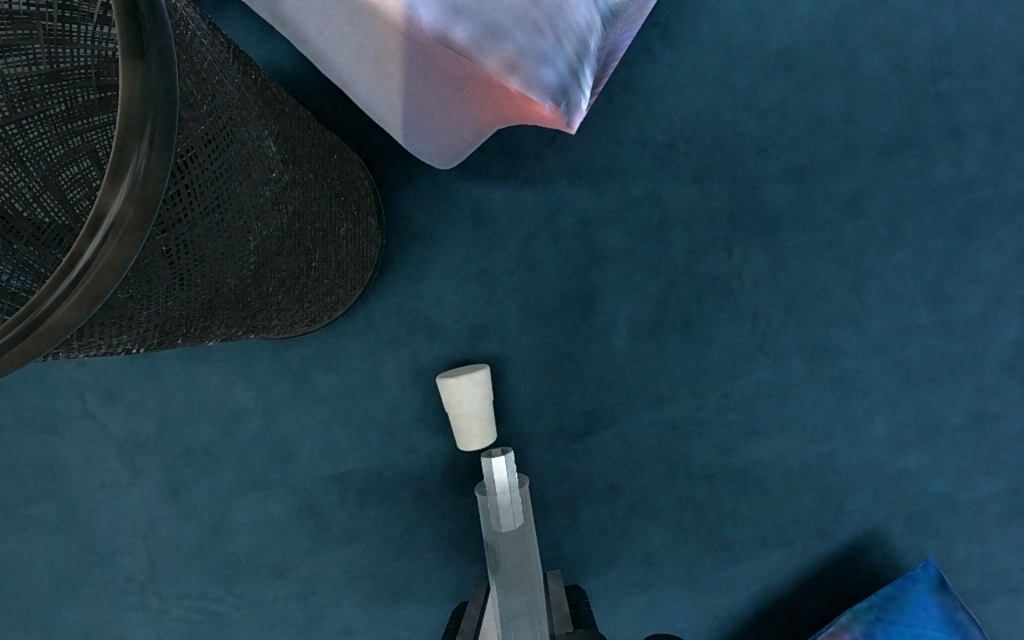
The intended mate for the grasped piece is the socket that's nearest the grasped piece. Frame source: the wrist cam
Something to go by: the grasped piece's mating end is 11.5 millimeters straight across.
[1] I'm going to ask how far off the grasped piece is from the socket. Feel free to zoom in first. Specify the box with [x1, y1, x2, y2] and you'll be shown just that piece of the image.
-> [380, 380, 590, 590]
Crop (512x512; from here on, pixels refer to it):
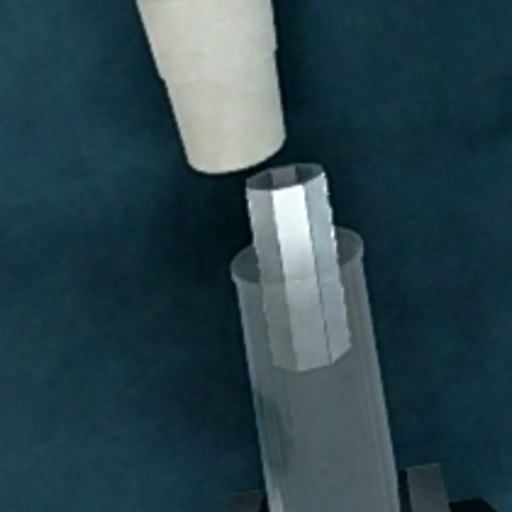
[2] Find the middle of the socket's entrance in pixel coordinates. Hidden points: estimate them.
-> (238, 151)
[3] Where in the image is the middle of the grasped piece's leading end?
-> (284, 176)
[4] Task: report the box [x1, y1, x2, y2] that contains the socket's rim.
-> [195, 132, 279, 171]
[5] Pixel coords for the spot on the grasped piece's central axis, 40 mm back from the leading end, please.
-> (328, 460)
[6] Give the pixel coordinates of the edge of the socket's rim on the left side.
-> (195, 162)
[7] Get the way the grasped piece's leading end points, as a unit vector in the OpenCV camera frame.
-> [-0.16, -0.98, 0.10]
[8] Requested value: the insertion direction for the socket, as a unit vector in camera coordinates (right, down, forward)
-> [-0.20, -0.98, -0.04]
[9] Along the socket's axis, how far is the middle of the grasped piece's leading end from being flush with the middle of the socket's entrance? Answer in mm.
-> 4.6 mm
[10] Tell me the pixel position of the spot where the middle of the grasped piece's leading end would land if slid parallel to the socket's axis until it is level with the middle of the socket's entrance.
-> (278, 146)
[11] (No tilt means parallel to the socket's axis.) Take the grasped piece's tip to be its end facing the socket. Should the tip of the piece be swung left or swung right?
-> It should be swung left.
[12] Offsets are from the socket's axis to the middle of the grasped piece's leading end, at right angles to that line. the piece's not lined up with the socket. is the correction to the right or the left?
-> to the left
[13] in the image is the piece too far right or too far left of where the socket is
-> too far right
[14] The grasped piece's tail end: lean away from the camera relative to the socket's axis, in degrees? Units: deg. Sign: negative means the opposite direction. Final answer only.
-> -7.5
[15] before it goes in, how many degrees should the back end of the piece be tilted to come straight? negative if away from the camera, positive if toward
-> -7.5°
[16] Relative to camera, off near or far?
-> Near
